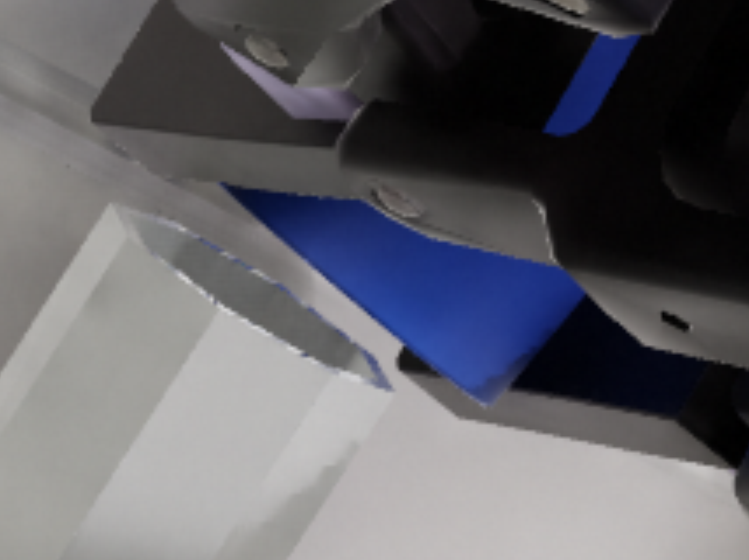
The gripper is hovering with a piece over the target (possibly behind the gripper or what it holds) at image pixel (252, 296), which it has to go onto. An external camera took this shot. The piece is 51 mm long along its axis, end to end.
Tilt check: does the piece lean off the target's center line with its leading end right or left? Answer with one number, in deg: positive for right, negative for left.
-7
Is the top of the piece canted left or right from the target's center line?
Right
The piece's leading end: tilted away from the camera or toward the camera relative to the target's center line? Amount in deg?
Toward, 6°
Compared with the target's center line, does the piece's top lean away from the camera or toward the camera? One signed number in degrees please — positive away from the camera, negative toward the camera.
6
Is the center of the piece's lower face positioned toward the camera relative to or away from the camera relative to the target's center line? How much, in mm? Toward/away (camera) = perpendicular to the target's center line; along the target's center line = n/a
Away, 7.7 mm
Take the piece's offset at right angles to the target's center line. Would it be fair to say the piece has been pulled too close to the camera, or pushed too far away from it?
pushed
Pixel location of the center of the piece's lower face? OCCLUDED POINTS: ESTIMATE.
(334, 277)
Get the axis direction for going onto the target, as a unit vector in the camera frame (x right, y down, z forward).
[-0.54, 0.83, 0.13]
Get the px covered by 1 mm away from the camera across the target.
2.1
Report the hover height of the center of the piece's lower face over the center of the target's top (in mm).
3.3 mm
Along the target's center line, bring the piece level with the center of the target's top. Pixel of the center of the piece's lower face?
(310, 314)
